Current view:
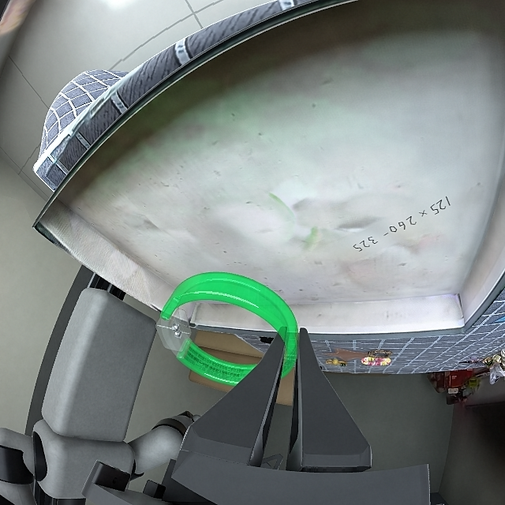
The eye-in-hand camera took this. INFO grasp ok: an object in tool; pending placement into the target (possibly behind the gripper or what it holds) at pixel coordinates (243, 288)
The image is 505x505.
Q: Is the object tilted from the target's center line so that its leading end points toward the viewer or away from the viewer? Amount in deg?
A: 26° away

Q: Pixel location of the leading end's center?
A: (231, 329)

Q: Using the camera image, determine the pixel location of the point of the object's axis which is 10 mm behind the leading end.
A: (226, 343)

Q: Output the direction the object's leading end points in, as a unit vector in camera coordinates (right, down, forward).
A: [0.18, -0.52, 0.83]

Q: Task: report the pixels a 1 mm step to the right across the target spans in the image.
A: 1.8

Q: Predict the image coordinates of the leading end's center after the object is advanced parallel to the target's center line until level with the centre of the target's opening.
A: (241, 289)
